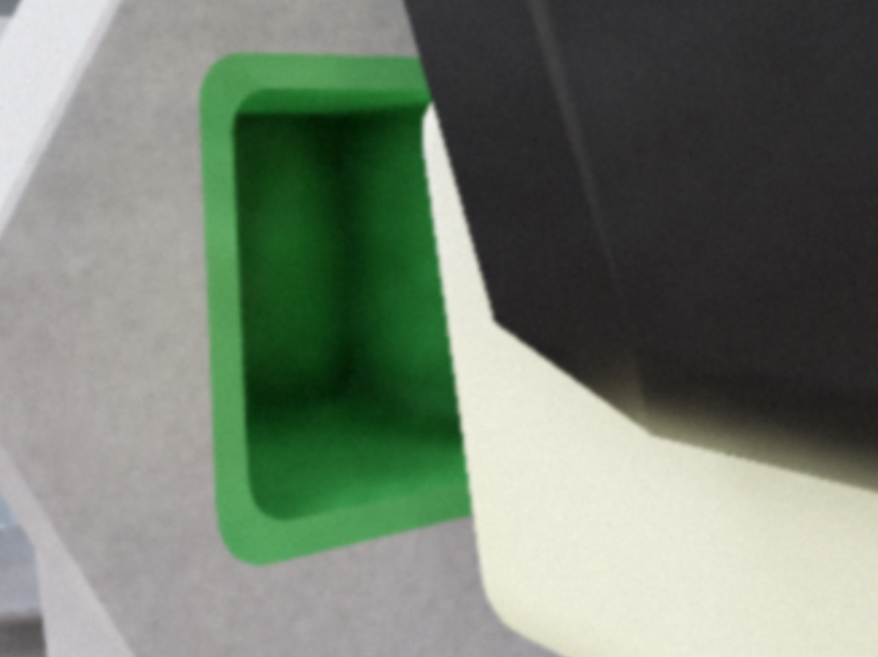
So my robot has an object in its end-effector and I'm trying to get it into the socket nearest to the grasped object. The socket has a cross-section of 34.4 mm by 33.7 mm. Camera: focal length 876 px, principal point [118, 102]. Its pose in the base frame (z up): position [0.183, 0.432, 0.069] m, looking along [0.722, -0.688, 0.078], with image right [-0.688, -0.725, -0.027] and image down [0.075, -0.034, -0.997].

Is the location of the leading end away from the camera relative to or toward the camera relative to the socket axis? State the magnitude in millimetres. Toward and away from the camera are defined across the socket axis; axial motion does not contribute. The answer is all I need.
toward, 2 mm
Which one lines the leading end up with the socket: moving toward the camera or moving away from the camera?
away
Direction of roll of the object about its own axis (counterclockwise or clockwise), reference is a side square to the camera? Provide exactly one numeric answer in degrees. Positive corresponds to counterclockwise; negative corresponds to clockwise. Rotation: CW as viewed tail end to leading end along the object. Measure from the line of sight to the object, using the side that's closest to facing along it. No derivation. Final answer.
10
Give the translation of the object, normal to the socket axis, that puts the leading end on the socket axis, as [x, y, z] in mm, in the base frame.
[-0.7, -2.0, -0.4]
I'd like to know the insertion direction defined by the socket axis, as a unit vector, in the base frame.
[0.94, -0.35, 0.00]
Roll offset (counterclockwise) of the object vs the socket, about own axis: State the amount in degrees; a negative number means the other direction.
1
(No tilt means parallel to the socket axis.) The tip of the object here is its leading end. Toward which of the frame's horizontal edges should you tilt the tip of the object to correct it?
Toward the top edge
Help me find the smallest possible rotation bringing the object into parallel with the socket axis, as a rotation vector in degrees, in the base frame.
[-2, -4, -1]
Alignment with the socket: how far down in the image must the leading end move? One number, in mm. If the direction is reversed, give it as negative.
0
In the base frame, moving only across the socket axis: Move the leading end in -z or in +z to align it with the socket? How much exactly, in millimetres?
0 mm
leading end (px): [620, 321]
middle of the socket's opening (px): [408, 287]
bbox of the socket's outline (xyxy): [230, 88, 563, 530]
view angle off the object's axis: 53 degrees
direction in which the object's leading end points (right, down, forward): [-0.40, 0.16, 0.90]
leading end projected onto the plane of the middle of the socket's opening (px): [388, 284]
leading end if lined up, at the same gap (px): [643, 325]
